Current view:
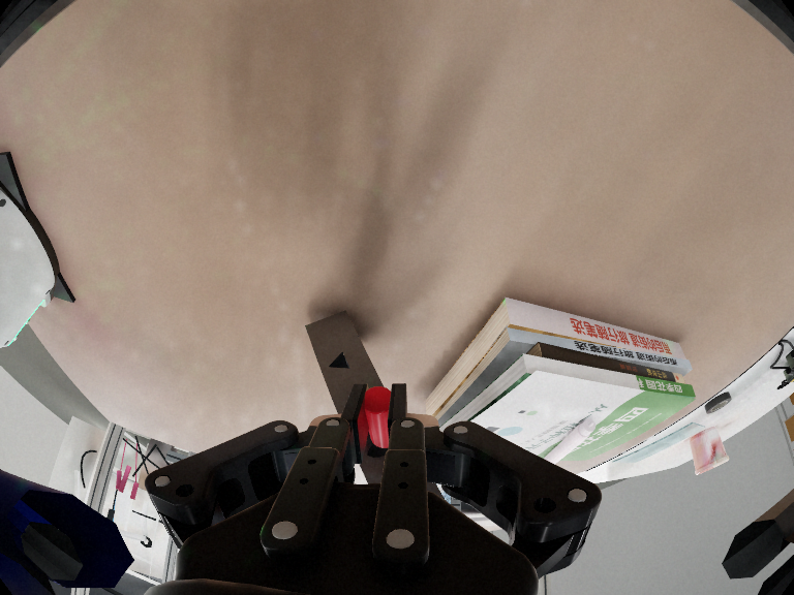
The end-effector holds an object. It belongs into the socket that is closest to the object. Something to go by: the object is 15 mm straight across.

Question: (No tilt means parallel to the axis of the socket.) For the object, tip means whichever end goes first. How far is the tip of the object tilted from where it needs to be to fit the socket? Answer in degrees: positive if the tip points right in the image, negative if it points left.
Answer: -3°
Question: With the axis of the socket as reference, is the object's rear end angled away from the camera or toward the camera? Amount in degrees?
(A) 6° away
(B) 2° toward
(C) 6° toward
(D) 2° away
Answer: A
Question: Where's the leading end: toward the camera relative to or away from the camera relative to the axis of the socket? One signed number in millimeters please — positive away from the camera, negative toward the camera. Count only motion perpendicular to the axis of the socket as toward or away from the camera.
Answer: 0
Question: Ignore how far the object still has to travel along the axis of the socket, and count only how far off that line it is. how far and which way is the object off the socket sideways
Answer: 6 mm right
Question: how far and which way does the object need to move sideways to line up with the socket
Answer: 6 mm left
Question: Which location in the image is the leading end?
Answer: (385, 437)
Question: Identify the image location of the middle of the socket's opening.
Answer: (376, 443)
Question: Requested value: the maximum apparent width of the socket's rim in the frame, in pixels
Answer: 32
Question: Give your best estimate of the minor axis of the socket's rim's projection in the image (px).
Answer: 28
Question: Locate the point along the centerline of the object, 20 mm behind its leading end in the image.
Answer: (381, 419)
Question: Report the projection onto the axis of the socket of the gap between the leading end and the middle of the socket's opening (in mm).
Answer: 4
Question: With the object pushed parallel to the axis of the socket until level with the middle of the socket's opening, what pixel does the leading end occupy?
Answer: (385, 439)
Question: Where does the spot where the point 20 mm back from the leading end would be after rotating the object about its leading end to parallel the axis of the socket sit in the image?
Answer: (380, 423)
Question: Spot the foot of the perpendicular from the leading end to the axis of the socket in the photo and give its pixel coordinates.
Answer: (375, 440)
